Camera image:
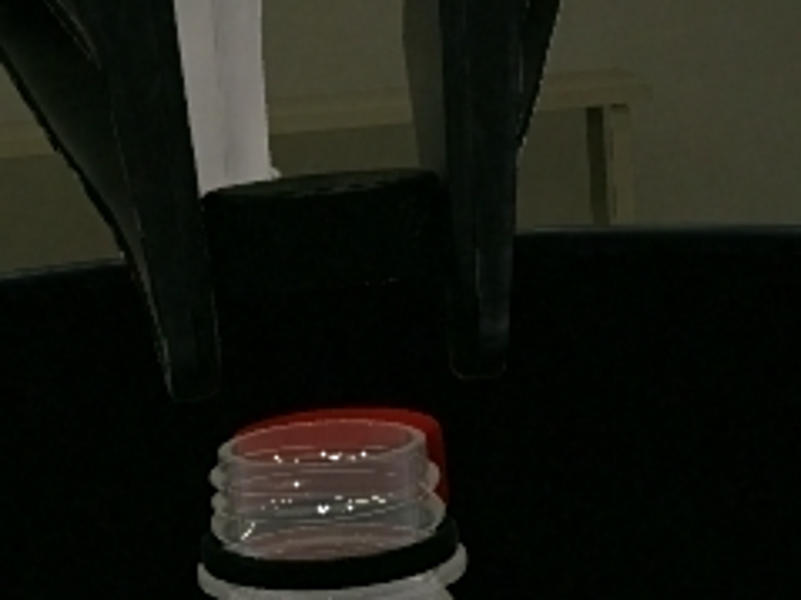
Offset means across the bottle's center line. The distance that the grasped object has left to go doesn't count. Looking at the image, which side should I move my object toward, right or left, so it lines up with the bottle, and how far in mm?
Left, 2.3 mm

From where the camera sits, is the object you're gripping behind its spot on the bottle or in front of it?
Behind
